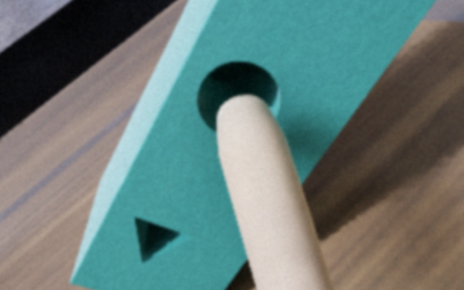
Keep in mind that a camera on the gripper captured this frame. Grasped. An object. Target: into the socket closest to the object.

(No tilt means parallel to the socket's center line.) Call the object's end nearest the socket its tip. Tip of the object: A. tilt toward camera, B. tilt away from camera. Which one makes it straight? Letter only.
B
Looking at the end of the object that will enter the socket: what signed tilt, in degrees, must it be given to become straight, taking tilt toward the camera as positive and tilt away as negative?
-13°
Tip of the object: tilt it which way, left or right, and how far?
5° to the right
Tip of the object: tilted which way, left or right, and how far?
5° to the left
